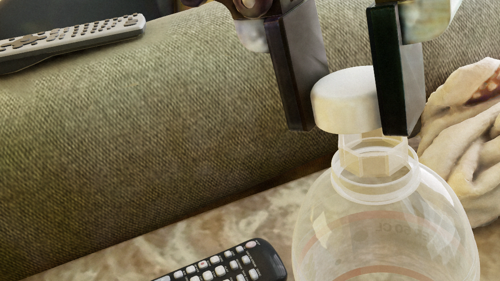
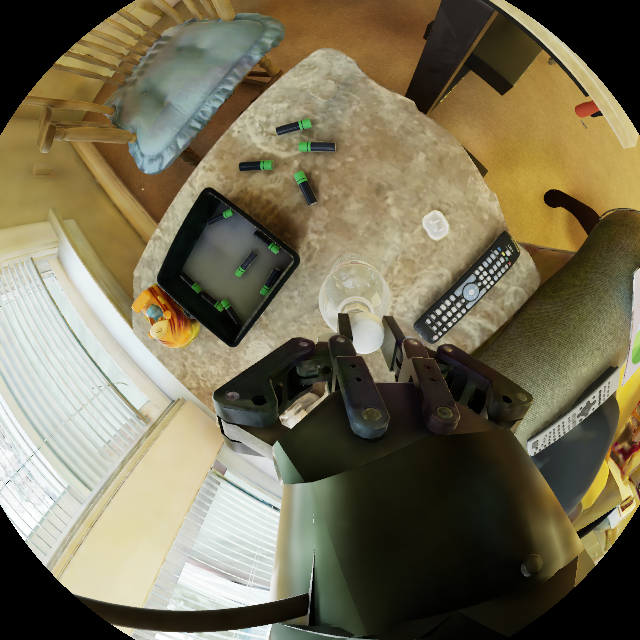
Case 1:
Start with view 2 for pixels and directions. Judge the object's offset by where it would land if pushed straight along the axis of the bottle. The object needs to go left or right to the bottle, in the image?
Left
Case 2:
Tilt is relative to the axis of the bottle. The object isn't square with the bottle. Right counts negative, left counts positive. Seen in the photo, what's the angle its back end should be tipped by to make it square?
5.0°
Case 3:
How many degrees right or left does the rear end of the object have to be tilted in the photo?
5.0° left.
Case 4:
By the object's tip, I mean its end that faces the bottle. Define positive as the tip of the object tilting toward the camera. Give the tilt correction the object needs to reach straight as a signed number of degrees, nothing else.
-3.8
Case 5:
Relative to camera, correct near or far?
Near
